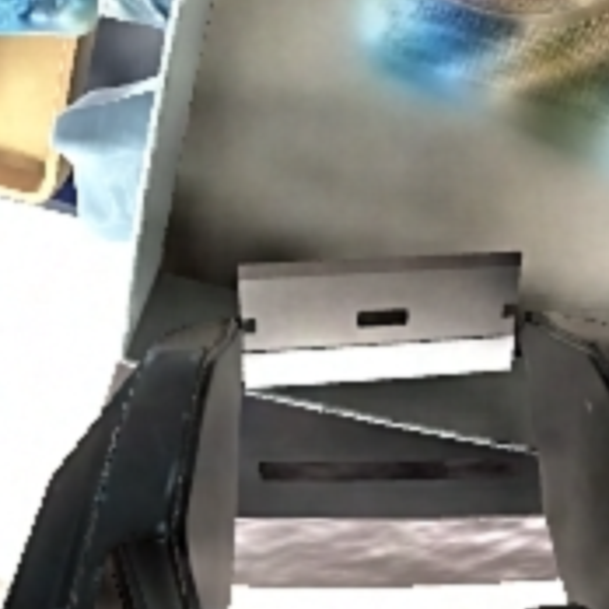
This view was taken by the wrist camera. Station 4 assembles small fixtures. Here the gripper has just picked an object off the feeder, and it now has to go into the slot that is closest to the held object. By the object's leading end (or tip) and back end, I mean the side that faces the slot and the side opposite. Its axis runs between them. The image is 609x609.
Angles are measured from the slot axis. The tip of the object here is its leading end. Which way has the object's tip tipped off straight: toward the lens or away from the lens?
Toward the lens, by 5.8°.

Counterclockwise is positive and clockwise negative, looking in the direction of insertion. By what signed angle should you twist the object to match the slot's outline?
-6.9°

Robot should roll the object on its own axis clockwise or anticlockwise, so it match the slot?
clockwise

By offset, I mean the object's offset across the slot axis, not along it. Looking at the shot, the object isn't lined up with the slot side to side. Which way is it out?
Left

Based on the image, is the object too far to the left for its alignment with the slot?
Yes

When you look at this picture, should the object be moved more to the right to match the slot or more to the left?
right

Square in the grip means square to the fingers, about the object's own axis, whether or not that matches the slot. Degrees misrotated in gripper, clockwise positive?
-6.1°

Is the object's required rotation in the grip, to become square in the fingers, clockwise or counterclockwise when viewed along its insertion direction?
Clockwise

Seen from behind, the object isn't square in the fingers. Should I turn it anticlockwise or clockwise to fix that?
clockwise

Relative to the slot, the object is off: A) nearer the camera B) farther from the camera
B

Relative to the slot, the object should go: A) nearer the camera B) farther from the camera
A
